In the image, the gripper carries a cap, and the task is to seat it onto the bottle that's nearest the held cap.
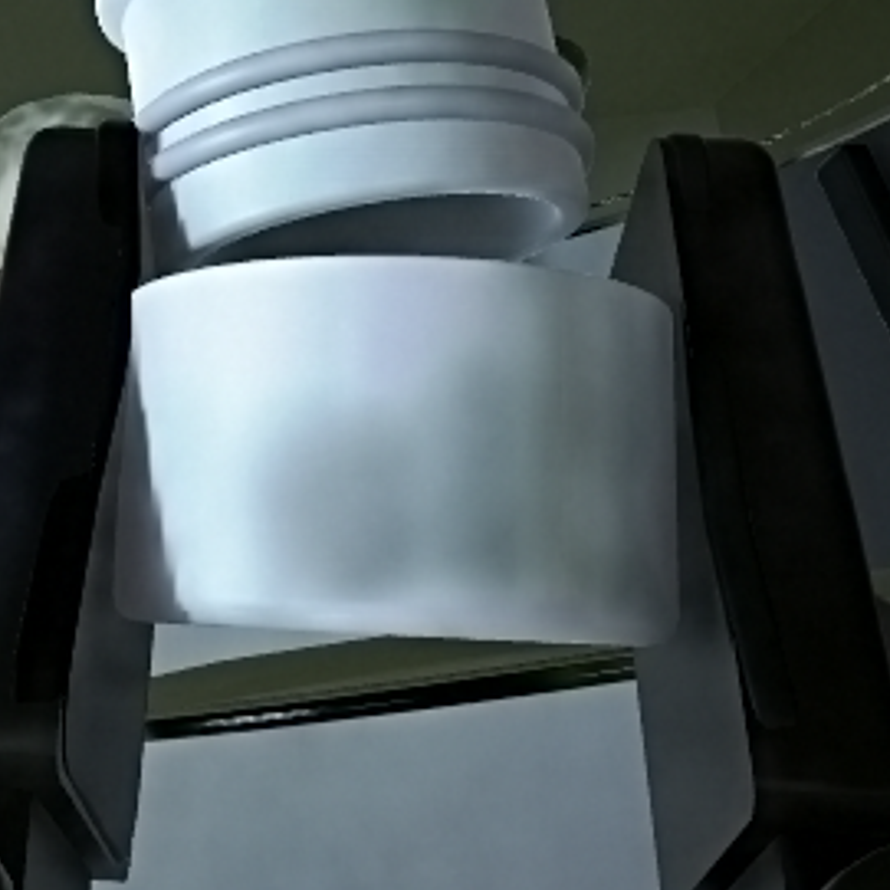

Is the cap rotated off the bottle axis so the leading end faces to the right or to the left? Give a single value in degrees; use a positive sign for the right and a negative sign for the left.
+11

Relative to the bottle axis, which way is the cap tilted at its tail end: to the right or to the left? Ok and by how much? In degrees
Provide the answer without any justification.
11 degrees left

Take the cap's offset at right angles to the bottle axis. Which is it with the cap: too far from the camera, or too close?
Too close to the camera, 4.3 mm.

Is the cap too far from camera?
No

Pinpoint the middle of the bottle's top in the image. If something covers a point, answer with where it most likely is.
(372, 257)

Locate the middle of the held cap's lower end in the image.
(389, 318)

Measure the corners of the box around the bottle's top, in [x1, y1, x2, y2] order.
[161, 184, 592, 315]

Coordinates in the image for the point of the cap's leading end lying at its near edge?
(378, 253)

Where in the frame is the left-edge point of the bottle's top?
(159, 296)

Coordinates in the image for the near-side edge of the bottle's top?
(361, 198)

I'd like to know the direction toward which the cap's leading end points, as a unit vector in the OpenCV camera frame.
[0.05, -0.97, 0.25]

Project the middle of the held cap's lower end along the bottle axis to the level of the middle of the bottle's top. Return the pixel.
(374, 239)
